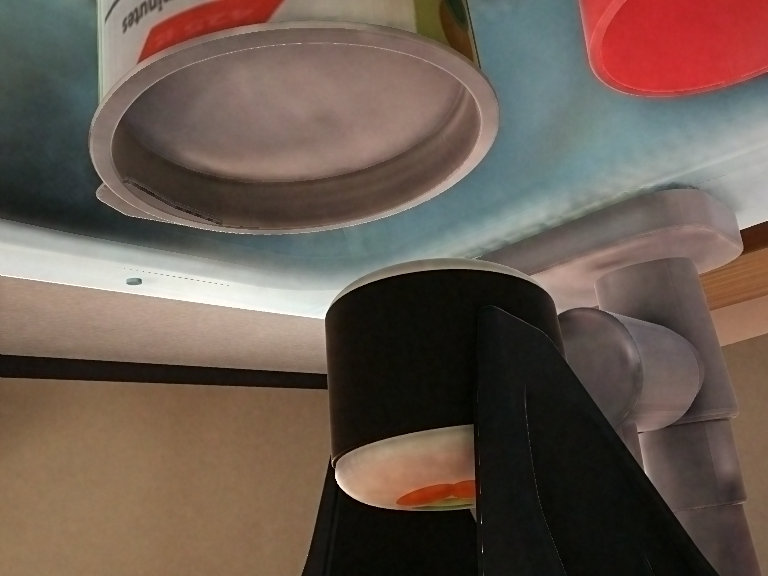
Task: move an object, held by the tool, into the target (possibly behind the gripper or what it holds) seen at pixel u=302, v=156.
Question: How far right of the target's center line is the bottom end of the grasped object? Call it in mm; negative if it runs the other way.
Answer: 19

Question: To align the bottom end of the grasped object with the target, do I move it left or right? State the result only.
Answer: Left

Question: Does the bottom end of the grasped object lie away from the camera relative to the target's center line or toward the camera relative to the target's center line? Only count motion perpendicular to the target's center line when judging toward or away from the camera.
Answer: Away

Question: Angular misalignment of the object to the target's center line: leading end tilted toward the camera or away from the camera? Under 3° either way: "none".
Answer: Away

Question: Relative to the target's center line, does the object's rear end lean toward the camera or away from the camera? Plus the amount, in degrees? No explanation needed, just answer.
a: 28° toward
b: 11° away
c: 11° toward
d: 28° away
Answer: c

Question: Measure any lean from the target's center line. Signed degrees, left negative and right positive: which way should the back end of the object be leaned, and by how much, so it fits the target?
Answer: +2°

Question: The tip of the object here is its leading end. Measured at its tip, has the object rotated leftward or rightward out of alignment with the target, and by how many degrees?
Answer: Rightward, 2°

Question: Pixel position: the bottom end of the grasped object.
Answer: (439, 293)

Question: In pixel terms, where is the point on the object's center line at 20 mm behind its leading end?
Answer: (455, 411)

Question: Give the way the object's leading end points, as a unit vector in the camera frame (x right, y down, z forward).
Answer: [-0.09, -0.88, 0.46]

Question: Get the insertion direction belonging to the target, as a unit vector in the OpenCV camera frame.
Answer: [-0.14, -0.95, 0.29]

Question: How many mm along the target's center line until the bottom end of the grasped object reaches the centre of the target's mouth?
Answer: 26 mm

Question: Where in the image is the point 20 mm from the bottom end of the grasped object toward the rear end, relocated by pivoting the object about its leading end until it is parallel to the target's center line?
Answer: (459, 415)

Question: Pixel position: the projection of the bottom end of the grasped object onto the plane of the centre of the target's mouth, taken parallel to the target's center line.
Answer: (415, 154)

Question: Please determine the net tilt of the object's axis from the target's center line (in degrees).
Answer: 11
